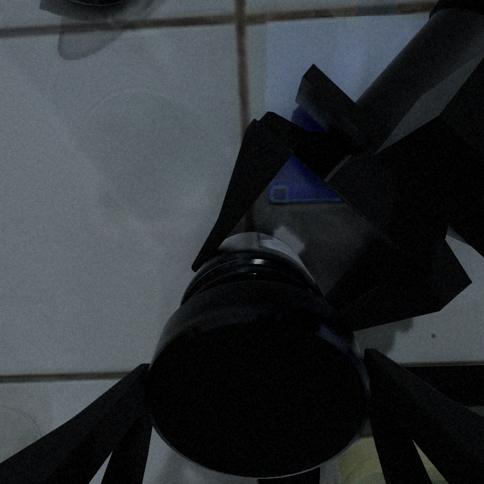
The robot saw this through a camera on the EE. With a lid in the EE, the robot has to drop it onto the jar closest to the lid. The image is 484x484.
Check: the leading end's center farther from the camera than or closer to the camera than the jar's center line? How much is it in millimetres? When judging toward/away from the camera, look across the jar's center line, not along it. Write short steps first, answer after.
Leading end at [256, 366], jar at [253, 351]
Gap along the axis ≈ 12.3 mm
Pushed straight on, it lands at [256, 349]
Its miss has a component of 2.2 px closer to the camera
Scale that way ≈ 2.67 px/mm
Offset = 2.2 / 2.67 = 0.8 mm
Answer: Closer, 0.8 mm
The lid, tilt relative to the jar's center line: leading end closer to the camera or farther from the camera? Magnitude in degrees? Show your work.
If it were straight, the lid would be seen about 27° from end-on
It's seen about 43° from end-on
Its rear end leans 43 - 27 = 16° farther from the camera, so its leading end points closer to the camera
Answer: Closer, 16°
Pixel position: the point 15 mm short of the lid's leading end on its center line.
[257, 404]
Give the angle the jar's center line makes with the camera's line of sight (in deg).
25°
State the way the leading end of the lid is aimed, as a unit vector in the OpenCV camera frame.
[0.02, -0.43, 0.90]
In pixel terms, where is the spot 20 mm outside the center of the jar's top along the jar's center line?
[253, 380]
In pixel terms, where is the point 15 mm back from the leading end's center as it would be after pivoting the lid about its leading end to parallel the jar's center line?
[257, 391]
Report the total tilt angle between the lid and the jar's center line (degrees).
17°
